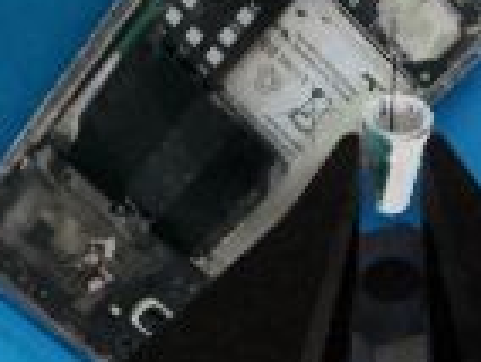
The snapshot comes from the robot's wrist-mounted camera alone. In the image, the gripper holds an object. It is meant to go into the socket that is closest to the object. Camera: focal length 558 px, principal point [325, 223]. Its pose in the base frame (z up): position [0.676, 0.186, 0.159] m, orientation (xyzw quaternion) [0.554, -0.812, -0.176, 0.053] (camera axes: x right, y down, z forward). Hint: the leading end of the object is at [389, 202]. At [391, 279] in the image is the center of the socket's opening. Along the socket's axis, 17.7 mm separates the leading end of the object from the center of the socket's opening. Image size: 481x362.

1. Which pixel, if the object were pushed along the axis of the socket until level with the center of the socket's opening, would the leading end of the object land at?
[392, 256]
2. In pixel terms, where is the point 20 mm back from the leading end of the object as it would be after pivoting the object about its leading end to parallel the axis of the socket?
[384, 122]
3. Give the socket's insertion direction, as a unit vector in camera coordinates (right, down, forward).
[0.13, 0.66, 0.74]
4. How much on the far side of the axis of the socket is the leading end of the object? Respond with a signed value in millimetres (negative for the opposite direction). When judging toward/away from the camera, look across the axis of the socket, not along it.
+6
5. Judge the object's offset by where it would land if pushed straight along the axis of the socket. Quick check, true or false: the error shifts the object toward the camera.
False
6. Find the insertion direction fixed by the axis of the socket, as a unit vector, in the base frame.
[-0.84, 0.27, -0.48]
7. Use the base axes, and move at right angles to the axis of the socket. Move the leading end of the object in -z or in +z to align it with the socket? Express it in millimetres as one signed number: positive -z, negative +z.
-5
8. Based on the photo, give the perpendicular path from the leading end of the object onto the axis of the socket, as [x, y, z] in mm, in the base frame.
[-2.6, 1.3, 5.3]
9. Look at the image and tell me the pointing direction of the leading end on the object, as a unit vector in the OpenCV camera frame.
[0.03, 0.64, 0.76]
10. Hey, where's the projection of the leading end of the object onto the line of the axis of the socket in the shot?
[387, 225]
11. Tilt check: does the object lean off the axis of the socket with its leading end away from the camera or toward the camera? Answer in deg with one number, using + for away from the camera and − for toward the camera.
+1
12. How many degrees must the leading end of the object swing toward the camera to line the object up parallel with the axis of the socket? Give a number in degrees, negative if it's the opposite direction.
+1
